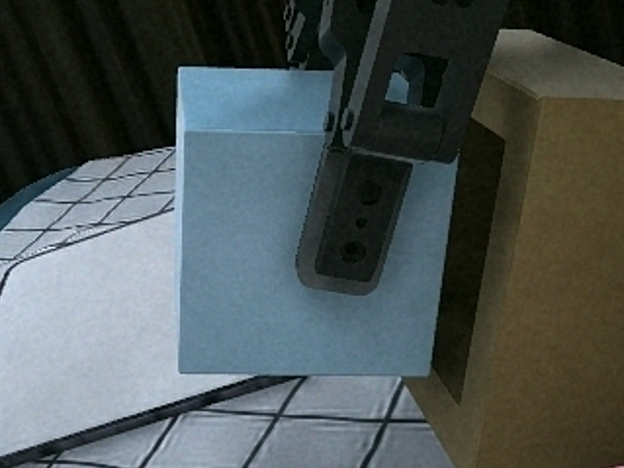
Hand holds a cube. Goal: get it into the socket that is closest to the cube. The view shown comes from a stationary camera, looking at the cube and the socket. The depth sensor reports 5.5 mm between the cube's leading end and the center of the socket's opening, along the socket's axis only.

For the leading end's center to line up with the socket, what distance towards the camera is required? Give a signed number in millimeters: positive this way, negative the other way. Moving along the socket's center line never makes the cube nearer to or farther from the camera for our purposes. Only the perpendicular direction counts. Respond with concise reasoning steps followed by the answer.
Leading end at x=415, y=215, socket at x=434, y=230
Gap along the axis ≈ 5.5 mm
Pushed straight in, it lands at x=433, y=215
Its miss has a component of 1.7 px farther from the camera
Scale that way ≈ 1.18 px/mm
Offset = 1.7 / 1.18 = 1.4 mm
Final answer: 1.4
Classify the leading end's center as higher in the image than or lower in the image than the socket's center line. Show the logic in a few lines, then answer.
Leading end at x=415, y=215, socket at x=434, y=230
Gap along the axis ≈ 5.5 mm
Pushed straight in, it lands at x=433, y=215
Its miss has a component of 15.1 px up in the image
Scale that way ≈ 3.35 px/mm
Offset = 15.1 / 3.35 = 4.5 mm
Final answer: higher
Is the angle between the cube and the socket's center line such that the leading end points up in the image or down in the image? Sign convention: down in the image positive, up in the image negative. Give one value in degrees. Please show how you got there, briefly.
Leading end at x=415, y=215
50 mm back along its center line: x=249, y=212
If it were straight, that would be at x=250, y=211
The difference has a component of 1.4 px down in the image
At about 3.4 px/mm, that's 1.4 / 3.4 = 0.4 mm
Its back end leans asin(0.4 / 50) = 0° that way
Final answer: 0
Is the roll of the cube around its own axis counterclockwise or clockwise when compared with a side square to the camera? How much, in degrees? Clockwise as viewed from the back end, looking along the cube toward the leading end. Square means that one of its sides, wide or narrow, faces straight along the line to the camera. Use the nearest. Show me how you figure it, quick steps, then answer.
Across its leading end, its midline runs from x=402, y=321 to x=430, y=99
Square to the camera, that would run from x=413, y=333 to x=418, y=95
So it's rolled about 21° clockwise
Final answer: clockwise, 21°
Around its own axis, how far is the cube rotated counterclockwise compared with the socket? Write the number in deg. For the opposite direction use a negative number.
-2
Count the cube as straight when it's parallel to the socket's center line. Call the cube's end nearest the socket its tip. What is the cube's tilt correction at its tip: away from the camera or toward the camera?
The tip needs 4° away from the camera.
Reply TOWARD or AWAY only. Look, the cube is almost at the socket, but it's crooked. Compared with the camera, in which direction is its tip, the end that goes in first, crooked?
TOWARD
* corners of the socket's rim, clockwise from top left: x=413, y=77, x=506, y=140, x=459, y=408, x=383, y=295
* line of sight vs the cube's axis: 75°
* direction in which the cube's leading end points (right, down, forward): [1.00, 0.01, 0.05]
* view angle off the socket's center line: 70°
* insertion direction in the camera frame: [0.99, 0.02, 0.12]
